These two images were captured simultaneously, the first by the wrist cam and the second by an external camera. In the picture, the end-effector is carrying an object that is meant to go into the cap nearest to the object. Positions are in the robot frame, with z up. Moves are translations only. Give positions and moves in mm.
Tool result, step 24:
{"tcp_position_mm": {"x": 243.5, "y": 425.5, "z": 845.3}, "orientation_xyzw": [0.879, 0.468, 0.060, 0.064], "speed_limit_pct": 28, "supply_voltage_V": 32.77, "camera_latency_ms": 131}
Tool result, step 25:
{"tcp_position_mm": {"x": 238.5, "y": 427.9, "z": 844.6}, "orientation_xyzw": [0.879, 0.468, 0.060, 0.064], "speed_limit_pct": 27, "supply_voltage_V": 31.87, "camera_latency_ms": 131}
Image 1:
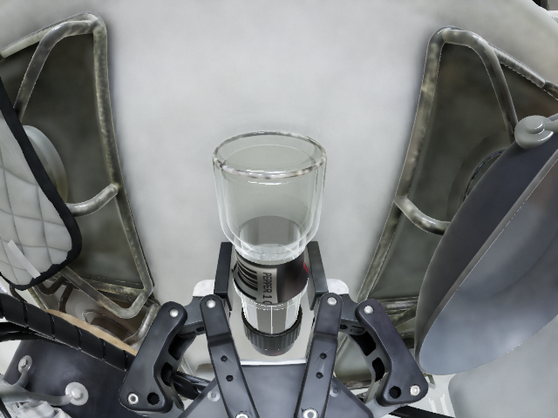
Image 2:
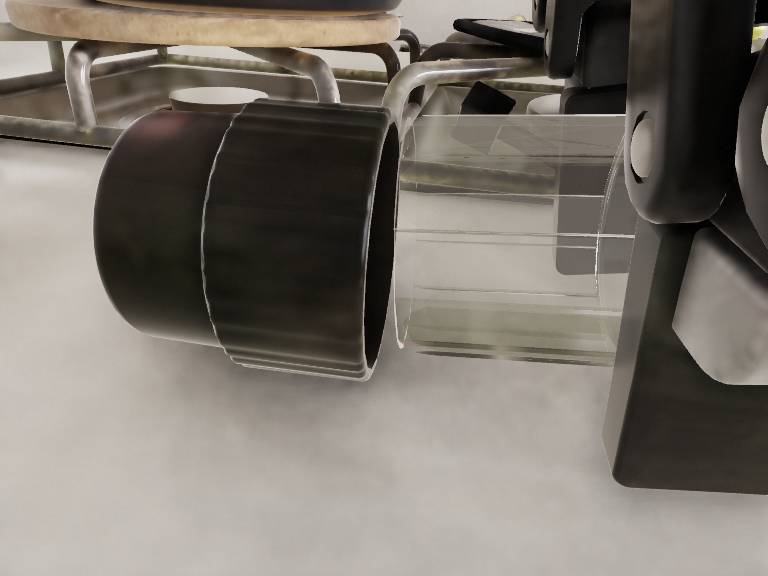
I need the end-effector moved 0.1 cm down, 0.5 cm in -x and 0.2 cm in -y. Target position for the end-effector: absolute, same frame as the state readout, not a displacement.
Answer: {"x": 233.5, "y": 425.9, "z": 843.6}
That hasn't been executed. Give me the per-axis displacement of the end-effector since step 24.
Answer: {"x": -5.0, "y": 2.4, "z": -0.7}
